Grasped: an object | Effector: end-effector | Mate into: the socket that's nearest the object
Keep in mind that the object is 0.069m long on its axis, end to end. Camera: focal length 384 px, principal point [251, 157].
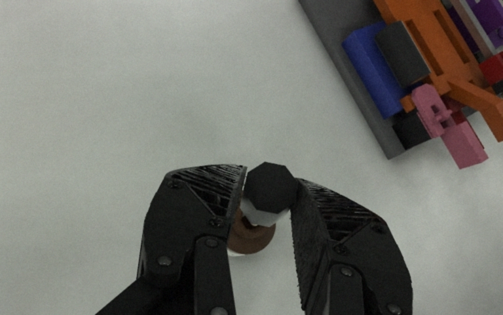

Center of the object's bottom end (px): [254, 222]
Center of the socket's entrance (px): [253, 218]
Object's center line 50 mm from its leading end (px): [265, 199]
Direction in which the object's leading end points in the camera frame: [-0.10, 0.37, 0.92]
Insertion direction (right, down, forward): [-0.30, 0.27, 0.91]
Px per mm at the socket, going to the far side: 1.6
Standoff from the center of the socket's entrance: 0.8 mm
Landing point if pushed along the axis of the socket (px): [253, 222]
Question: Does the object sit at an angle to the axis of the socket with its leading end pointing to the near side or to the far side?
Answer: Far side
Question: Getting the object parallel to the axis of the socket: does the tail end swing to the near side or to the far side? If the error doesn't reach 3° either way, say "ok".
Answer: Far side
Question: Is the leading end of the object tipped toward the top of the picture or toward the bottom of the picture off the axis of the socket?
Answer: Down
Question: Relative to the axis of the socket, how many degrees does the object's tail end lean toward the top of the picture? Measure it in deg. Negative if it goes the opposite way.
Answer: 9.6
